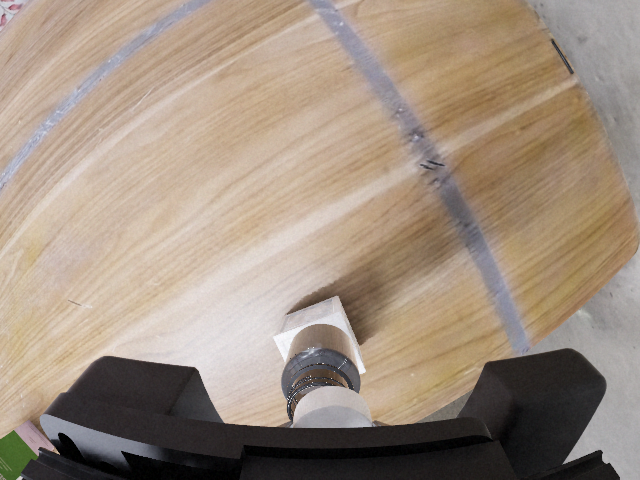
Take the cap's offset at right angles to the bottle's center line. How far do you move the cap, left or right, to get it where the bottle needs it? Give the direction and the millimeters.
6.2 mm left
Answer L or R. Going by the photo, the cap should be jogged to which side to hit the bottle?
L
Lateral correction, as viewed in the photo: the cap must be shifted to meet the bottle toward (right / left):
Left
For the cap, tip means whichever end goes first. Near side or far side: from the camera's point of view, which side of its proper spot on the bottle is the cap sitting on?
Far side
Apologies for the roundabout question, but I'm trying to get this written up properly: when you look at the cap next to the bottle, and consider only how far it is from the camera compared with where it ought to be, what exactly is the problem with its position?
It's too far from the camera
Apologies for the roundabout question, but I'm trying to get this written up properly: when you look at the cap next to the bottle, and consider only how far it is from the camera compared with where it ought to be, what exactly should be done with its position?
Move it closer to the camera
